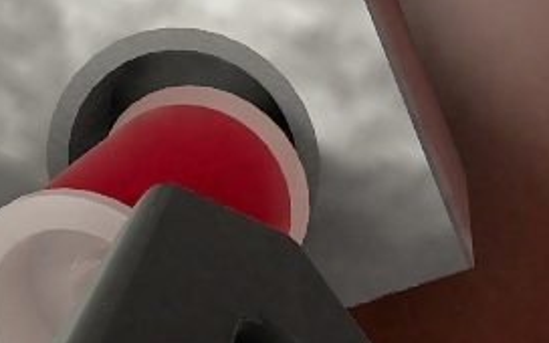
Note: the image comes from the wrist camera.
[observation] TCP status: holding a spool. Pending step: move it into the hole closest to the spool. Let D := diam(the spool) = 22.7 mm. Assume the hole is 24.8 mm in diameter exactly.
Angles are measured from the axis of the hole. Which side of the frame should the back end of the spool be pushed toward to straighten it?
Right

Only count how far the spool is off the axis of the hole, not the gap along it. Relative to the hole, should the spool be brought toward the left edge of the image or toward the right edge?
It should be brought toward the left edge.

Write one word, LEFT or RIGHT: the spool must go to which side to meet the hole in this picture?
LEFT

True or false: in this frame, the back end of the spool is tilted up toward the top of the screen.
False

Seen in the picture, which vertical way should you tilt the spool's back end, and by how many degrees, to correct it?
Up, 6.9°

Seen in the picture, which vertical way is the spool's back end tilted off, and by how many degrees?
Down, 6.9°

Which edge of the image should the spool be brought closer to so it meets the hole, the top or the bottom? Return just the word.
top

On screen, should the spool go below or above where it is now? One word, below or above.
above

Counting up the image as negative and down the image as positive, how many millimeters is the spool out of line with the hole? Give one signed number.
+1.0 mm
